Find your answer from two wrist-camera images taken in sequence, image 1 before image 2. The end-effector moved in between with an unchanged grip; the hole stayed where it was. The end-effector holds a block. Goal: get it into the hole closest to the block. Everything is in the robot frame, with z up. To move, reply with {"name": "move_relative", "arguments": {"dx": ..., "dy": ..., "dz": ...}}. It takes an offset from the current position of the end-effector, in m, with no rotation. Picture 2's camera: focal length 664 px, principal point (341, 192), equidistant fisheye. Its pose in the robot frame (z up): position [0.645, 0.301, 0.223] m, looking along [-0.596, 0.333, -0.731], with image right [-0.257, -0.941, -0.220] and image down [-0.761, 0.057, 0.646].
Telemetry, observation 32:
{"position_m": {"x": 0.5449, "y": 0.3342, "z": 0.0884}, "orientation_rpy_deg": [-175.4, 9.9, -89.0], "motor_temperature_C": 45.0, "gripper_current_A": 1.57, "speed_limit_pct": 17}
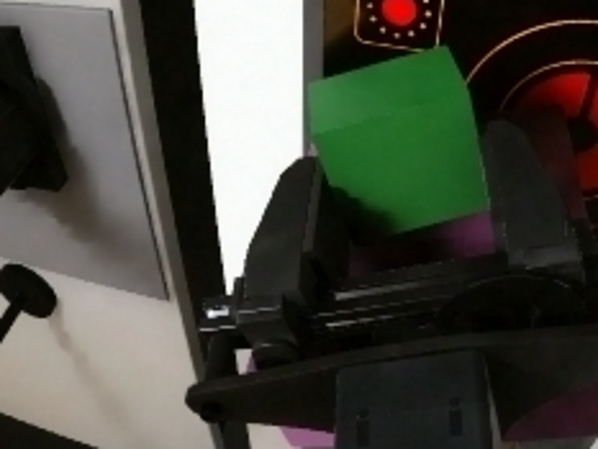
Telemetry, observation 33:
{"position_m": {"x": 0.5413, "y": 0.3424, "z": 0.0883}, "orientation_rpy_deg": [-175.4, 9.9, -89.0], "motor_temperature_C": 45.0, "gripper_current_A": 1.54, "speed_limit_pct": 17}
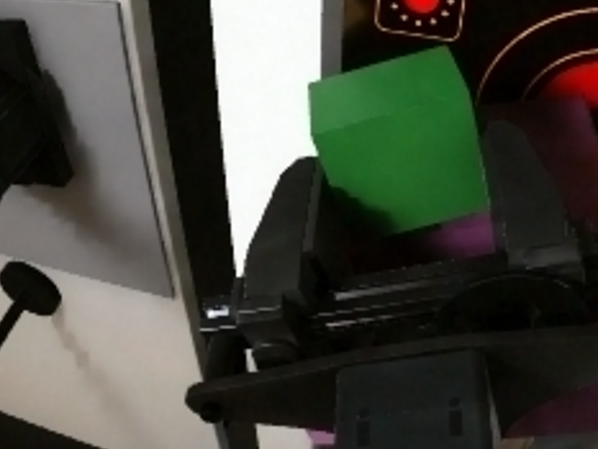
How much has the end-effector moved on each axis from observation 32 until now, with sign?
{"x": -0.0036, "y": 0.0082, "z": -0.0001}

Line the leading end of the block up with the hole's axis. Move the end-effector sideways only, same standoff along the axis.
{"name": "move_relative", "arguments": {"dx": 0.0000, "dy": -0.0015, "dz": 0.0224}}
